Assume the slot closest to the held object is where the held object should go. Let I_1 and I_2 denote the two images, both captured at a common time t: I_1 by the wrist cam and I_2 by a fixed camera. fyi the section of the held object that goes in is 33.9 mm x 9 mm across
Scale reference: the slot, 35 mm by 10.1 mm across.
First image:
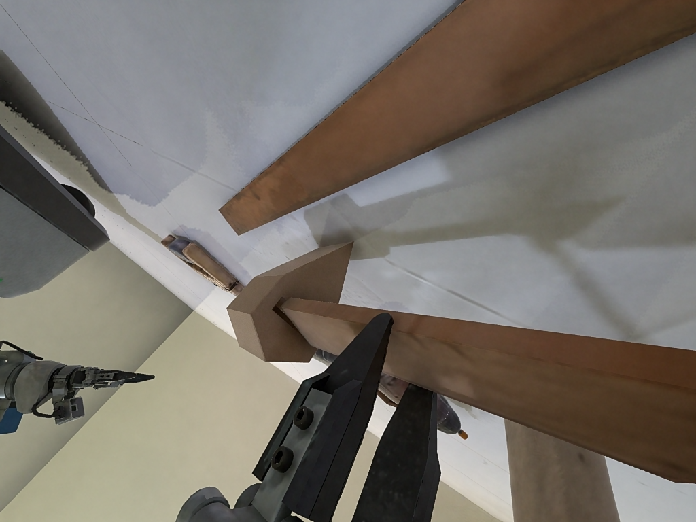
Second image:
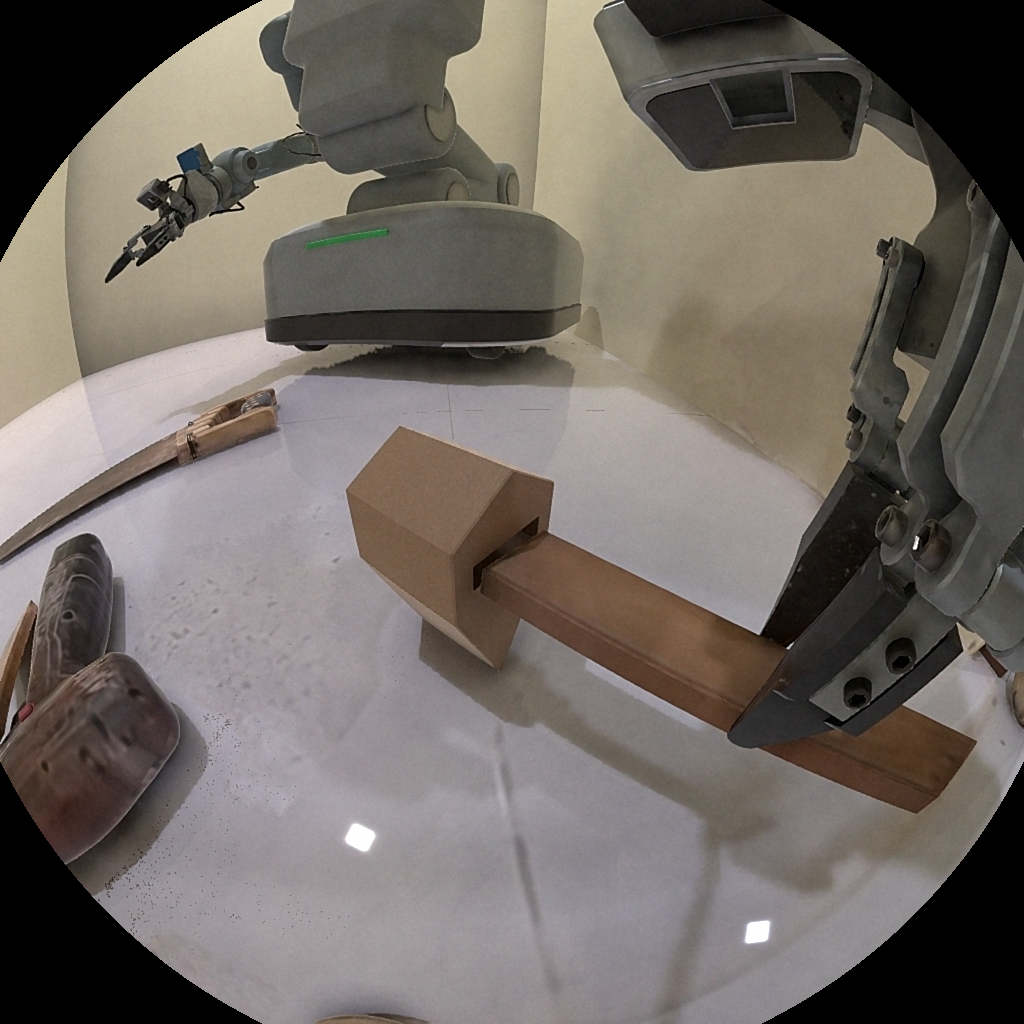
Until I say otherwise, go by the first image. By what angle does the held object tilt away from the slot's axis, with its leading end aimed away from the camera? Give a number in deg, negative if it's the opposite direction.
-1
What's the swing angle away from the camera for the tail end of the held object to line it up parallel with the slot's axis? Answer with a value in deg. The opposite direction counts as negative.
-1
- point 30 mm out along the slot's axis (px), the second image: x=589, y=592
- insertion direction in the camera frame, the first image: [-0.61, 0.06, 0.79]
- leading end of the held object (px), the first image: x=300, y=321
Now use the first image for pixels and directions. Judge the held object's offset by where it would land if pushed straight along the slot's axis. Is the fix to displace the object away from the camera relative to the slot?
No
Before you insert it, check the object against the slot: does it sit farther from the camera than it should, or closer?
Farther
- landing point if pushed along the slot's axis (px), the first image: x=298, y=321
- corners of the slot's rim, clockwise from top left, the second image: x=473, y=567, x=539, y=515, x=536, y=538, x=473, y=591
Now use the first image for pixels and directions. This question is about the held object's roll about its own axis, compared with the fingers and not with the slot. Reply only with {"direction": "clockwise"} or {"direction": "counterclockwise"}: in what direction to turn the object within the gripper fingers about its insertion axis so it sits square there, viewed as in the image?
{"direction": "counterclockwise"}
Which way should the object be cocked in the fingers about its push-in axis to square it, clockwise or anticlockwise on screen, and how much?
anticlockwise, 9°
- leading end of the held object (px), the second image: x=512, y=557
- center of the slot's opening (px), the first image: x=296, y=320
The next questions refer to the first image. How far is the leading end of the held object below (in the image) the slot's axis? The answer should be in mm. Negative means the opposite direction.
0.5
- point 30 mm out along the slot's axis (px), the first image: x=321, y=325
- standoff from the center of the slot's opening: 2.8 mm
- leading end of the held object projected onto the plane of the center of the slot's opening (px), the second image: x=505, y=554
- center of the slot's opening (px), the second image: x=508, y=551
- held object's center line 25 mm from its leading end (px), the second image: x=579, y=594
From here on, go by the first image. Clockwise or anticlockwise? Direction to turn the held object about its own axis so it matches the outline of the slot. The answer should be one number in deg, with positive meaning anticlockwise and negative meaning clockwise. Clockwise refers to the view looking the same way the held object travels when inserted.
9
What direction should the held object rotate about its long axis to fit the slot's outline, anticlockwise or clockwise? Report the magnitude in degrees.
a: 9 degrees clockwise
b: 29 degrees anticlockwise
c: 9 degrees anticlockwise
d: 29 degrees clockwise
c
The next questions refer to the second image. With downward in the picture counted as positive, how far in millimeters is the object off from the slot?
+1.3 mm
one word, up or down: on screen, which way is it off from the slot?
down
